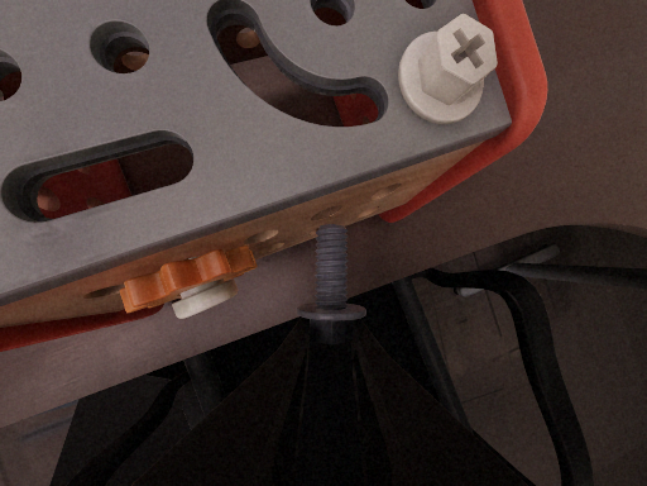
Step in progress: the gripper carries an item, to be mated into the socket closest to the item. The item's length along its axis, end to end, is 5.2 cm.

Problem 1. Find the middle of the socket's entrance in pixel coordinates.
[326, 213]
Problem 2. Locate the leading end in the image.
[332, 227]
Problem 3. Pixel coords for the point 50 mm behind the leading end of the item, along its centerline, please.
[331, 332]
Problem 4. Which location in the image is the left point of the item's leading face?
[318, 227]
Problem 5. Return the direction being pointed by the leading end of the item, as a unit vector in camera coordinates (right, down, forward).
[0.02, -0.99, 0.13]
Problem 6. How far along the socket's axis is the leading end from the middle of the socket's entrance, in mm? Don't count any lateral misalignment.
8.5 mm
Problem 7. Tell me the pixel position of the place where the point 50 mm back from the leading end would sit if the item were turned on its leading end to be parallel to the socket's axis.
[373, 324]
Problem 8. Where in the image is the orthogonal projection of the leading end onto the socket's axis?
[332, 228]
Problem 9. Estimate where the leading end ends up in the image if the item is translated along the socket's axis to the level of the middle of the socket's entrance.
[326, 211]
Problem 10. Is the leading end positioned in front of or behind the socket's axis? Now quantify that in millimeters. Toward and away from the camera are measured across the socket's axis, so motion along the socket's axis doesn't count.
Hard to tell from this view: probably between 12.0 mm in front and 1.0 mm in front. I'd look again from closer, or from another side.
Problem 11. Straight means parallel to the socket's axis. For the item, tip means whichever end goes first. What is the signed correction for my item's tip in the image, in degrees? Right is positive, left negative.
-23°
